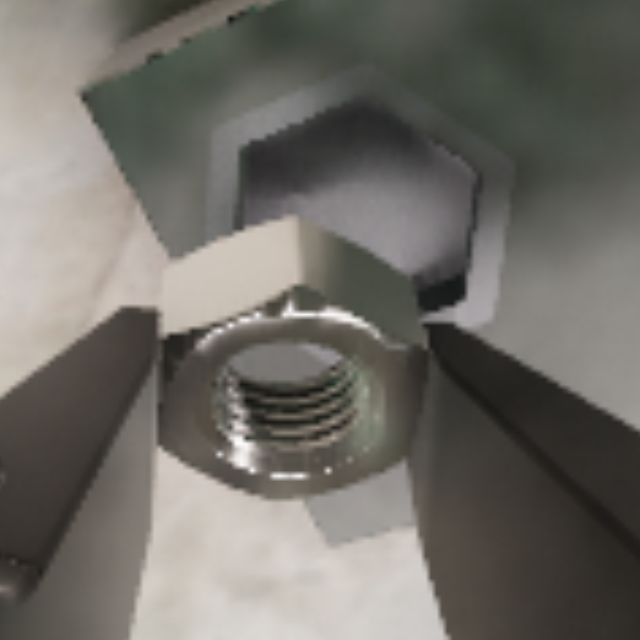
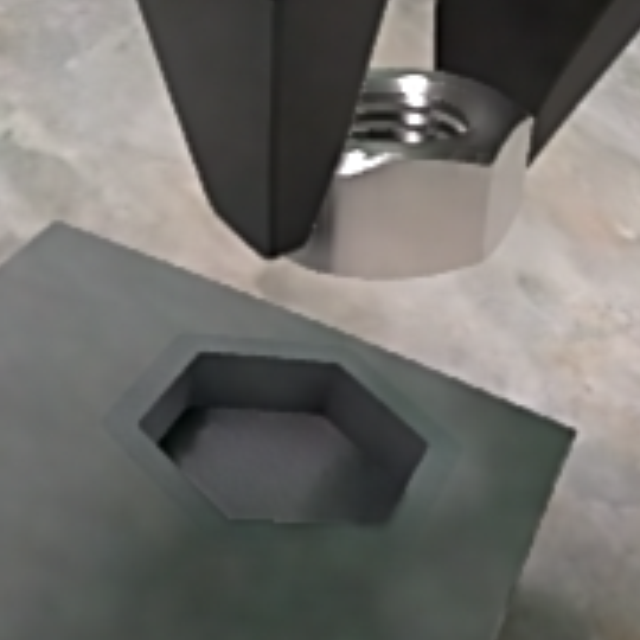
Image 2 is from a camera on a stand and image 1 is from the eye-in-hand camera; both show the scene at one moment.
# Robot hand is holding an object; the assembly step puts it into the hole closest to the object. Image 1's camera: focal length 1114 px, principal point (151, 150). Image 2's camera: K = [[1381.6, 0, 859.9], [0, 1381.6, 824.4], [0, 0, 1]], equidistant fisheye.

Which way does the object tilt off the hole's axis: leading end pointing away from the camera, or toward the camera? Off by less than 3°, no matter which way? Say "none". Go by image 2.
none
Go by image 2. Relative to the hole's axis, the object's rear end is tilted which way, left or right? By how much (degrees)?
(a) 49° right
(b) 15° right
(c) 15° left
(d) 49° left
c
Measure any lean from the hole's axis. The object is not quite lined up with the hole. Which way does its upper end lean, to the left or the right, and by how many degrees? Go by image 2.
To the left, 15°
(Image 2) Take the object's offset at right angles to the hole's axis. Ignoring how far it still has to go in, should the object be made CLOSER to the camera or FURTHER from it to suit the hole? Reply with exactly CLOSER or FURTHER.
CLOSER
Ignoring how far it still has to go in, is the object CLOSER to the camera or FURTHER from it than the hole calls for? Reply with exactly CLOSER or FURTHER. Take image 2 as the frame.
FURTHER
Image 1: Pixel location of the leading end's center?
(282, 319)
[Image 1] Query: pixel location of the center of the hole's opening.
(352, 224)
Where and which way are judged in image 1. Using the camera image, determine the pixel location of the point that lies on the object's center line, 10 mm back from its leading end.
(287, 390)
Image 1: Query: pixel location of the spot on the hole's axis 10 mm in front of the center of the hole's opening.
(347, 261)
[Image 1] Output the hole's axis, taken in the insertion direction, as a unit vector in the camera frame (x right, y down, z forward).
[0.22, -0.34, 0.92]
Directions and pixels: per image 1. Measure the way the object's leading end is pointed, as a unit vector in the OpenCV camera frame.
[0.05, -0.52, 0.85]
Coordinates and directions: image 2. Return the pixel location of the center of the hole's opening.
(287, 433)
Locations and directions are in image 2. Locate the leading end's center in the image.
(385, 226)
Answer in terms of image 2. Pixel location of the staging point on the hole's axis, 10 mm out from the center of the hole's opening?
(310, 354)
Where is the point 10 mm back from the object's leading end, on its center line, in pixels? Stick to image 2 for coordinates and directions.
(391, 132)
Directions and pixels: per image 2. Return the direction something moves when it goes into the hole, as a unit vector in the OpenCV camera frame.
[-0.48, 0.60, 0.64]
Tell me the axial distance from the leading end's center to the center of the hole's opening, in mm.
23.5 mm
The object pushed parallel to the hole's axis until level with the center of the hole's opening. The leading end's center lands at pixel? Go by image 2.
(321, 415)
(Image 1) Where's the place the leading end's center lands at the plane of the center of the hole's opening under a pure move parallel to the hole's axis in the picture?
(304, 226)
